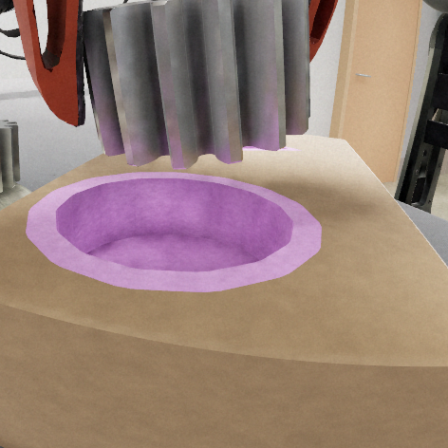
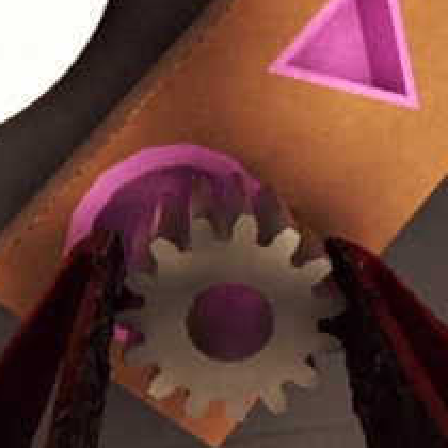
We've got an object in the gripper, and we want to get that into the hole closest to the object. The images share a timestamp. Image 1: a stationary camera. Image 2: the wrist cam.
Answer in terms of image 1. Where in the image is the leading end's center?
(203, 123)
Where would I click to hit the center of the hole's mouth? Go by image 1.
(174, 212)
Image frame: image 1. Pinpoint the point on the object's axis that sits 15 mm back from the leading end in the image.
(196, 49)
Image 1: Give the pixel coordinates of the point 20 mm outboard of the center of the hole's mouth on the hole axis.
(180, 108)
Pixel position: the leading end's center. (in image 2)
(222, 258)
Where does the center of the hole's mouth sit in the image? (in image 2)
(175, 249)
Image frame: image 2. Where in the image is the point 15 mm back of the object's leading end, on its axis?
(226, 292)
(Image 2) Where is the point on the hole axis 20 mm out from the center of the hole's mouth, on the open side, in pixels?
(193, 284)
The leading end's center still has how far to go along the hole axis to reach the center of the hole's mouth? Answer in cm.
1.64 cm
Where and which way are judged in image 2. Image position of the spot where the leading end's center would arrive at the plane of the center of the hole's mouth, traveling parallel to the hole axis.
(203, 233)
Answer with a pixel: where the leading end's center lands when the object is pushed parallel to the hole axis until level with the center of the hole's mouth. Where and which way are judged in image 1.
(198, 201)
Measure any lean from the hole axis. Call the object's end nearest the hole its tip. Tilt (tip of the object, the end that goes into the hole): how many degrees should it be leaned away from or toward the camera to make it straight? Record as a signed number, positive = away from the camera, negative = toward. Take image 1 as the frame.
-10°
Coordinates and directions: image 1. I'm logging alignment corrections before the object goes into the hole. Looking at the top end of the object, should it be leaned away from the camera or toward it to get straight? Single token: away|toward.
away
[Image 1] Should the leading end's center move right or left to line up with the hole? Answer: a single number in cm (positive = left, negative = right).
+0.46
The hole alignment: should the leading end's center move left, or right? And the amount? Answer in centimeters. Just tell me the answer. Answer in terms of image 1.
left, 0.46 cm
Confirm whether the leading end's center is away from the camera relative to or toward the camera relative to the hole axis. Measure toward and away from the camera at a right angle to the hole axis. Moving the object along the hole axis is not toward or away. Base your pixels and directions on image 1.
away
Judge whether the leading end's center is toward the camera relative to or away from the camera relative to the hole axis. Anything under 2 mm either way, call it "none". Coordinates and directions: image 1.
away
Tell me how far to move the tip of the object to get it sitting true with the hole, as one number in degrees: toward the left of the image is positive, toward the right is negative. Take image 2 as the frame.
14°
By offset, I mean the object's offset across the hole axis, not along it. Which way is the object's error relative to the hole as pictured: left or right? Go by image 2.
Right
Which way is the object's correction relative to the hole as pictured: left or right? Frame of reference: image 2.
Left
